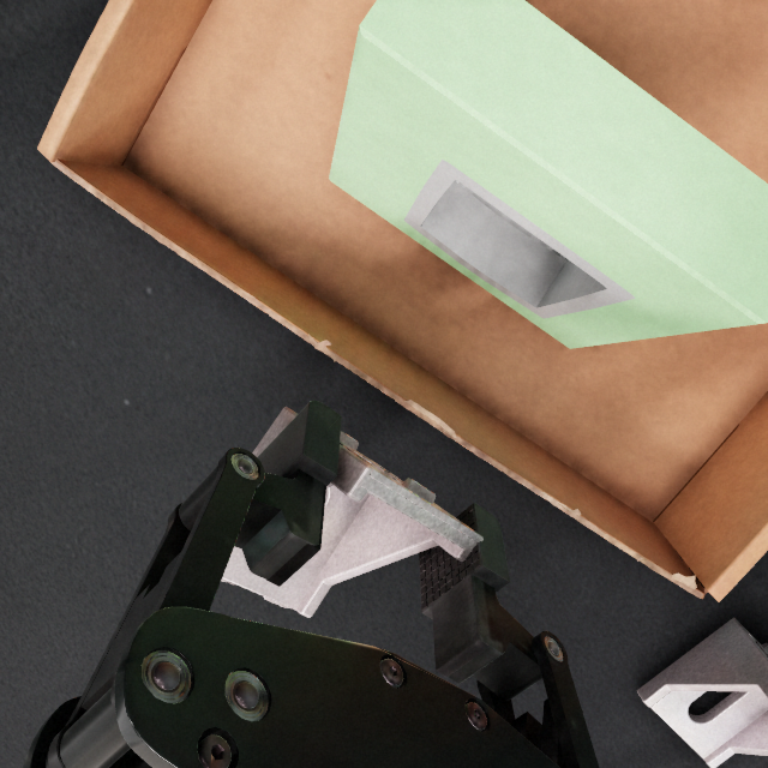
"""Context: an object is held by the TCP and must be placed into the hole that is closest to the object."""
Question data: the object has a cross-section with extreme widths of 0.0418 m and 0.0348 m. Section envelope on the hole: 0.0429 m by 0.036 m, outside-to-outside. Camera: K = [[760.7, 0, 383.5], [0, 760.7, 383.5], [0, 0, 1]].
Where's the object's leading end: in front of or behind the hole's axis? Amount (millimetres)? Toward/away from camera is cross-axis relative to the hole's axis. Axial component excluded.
0 mm

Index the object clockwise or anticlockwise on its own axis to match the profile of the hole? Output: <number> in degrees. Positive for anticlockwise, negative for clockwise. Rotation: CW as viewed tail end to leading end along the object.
28

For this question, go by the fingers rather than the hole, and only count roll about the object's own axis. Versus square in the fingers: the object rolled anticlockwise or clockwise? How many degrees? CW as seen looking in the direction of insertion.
14° clockwise

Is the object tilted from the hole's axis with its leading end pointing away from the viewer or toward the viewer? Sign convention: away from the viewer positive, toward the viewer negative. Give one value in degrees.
0
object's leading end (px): (381, 458)
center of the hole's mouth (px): (501, 253)
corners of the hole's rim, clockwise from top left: (455, 179), (608, 288), (535, 310), (416, 226)
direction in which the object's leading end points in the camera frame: [0.54, -0.84, 0.07]
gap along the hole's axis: 51 mm
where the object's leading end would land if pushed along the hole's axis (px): (511, 261)
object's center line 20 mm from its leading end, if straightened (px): (329, 537)
